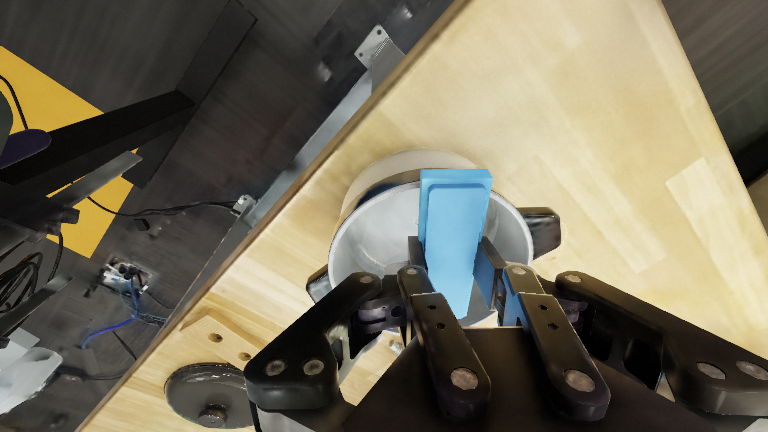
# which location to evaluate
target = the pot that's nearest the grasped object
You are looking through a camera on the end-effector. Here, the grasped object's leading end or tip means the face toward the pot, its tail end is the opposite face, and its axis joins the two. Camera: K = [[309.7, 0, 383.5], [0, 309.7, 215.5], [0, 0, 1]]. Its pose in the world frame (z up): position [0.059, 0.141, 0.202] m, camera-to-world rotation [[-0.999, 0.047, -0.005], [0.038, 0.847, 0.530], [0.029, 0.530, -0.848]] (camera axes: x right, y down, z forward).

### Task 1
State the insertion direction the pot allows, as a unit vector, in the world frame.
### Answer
[0.00, 0.00, -1.00]
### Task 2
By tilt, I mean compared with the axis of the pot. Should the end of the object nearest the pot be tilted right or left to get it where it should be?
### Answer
left
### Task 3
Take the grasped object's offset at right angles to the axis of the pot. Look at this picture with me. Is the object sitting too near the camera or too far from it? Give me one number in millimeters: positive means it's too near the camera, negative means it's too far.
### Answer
+21 mm
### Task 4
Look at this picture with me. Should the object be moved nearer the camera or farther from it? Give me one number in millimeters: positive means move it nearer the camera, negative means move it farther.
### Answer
-21 mm
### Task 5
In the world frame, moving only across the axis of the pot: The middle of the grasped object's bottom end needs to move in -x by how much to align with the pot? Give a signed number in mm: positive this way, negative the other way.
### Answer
-7
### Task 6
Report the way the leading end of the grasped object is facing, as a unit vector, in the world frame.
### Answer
[-0.05, -0.04, -1.00]
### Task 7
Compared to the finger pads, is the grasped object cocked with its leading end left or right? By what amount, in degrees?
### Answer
0°
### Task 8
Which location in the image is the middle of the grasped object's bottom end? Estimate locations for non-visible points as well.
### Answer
(445, 247)
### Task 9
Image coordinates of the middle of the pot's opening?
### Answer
(430, 273)
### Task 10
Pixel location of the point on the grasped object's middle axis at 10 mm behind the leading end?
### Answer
(448, 259)
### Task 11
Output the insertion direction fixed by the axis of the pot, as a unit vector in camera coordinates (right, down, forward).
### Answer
[-0.03, -0.53, 0.85]
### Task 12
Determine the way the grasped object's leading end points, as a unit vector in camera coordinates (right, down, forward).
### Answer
[0.02, -0.56, 0.83]
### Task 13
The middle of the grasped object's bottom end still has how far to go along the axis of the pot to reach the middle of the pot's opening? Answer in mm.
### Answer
5 mm
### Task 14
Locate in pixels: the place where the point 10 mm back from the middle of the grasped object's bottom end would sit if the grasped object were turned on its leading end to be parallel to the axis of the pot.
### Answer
(449, 258)
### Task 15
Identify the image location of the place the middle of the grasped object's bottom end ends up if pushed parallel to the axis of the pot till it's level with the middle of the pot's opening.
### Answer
(443, 241)
